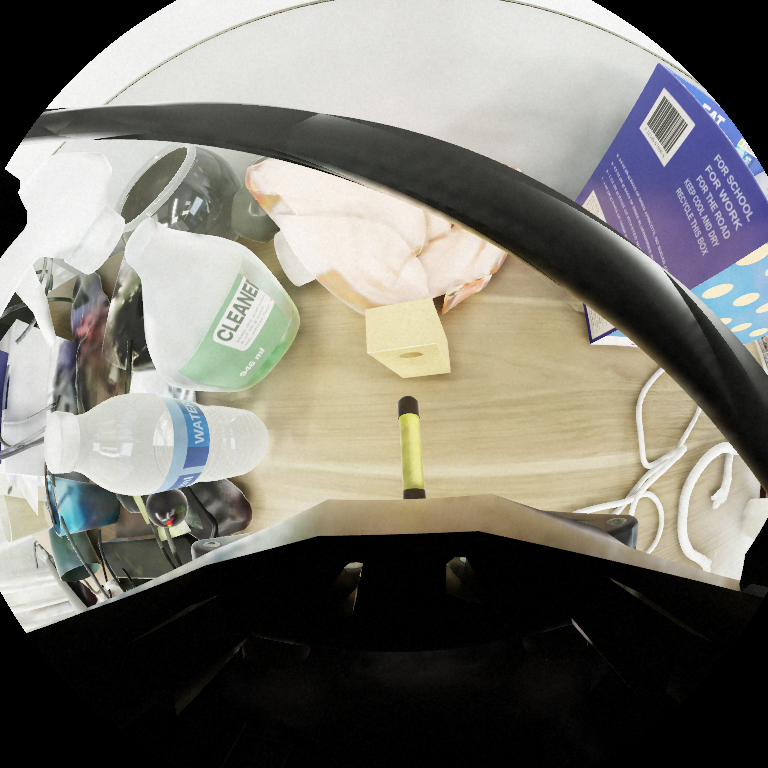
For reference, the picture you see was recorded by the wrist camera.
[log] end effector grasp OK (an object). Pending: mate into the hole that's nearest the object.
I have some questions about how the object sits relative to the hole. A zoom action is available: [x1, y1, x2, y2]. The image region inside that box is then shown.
[320, 320, 480, 480]
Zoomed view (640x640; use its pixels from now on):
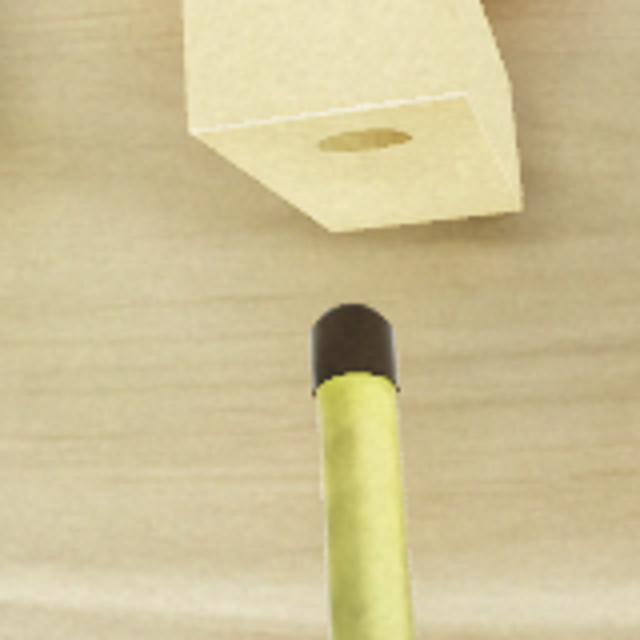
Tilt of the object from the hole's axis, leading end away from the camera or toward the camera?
Away
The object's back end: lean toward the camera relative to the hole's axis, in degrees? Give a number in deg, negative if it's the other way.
+24.4
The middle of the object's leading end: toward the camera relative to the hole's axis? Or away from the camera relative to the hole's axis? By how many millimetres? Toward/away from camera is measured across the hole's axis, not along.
Can't tell exactly from this view: somewhere between 4 mm toward and 7 mm away. A closer look or another angle would help.
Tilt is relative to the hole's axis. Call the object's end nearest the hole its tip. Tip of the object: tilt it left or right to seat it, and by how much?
Left by 2.2°
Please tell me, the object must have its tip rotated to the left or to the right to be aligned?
To the left.
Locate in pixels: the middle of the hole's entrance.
x=362, y=140
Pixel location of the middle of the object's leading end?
x=349, y=315
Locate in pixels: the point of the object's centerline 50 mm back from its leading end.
x=353, y=620
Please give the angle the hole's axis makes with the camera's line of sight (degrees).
74.8°
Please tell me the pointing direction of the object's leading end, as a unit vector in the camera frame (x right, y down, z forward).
[0.02, -0.83, 0.56]
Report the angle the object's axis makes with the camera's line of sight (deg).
58.7°
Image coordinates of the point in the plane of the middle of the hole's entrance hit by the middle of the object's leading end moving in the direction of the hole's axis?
x=337, y=147
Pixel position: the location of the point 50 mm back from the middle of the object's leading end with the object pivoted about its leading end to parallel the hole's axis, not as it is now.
x=369, y=630
